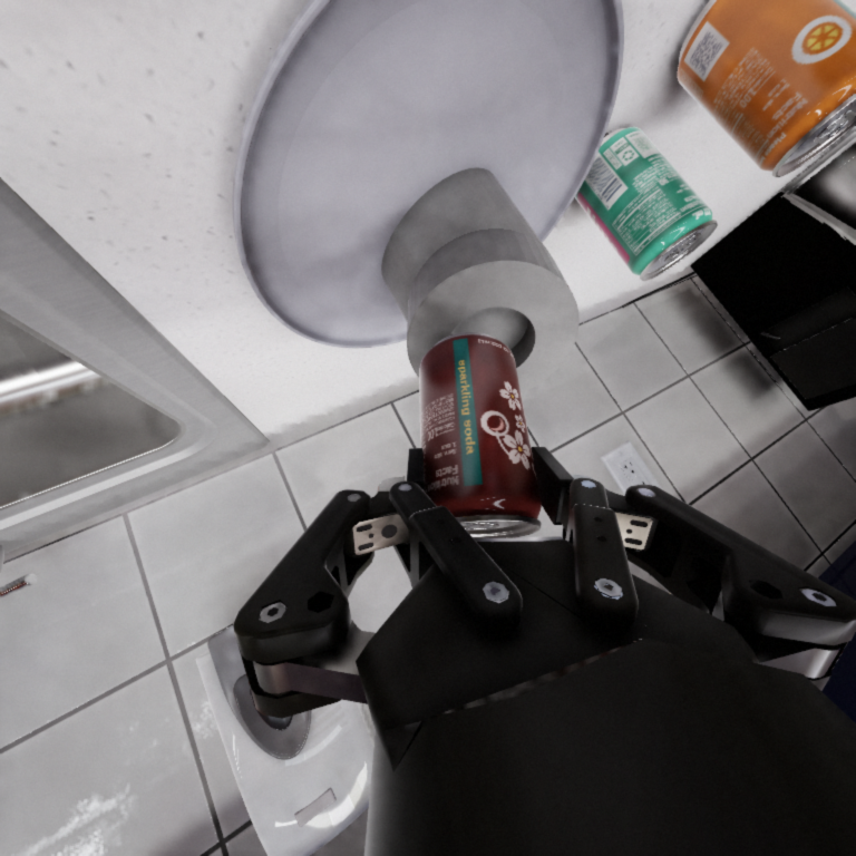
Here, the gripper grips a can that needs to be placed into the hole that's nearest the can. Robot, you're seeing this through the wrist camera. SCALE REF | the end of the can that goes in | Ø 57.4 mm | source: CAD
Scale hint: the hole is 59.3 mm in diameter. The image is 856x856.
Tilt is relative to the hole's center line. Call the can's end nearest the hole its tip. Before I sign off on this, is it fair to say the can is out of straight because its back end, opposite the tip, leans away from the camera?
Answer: Yes
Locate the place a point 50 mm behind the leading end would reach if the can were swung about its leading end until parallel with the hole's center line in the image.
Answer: (474, 420)
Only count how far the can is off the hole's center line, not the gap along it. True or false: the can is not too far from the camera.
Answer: True
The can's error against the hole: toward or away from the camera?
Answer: Toward
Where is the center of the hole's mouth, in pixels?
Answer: (490, 346)
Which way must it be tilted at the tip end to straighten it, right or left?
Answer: left
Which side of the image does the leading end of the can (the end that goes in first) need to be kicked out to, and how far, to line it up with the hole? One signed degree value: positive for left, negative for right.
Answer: 3°
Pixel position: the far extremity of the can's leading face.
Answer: (470, 379)
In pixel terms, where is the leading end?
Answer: (465, 357)
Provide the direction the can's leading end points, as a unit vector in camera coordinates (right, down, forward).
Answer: [-0.02, -0.89, 0.46]
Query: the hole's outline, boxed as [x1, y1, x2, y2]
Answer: [447, 307, 535, 378]
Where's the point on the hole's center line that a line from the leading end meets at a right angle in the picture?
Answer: (495, 367)
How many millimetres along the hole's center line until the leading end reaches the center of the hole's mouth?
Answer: 21.3 mm
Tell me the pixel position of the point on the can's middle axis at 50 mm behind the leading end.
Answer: (471, 429)
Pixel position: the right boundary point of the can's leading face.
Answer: (504, 351)
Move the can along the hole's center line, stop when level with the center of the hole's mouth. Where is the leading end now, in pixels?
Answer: (462, 336)
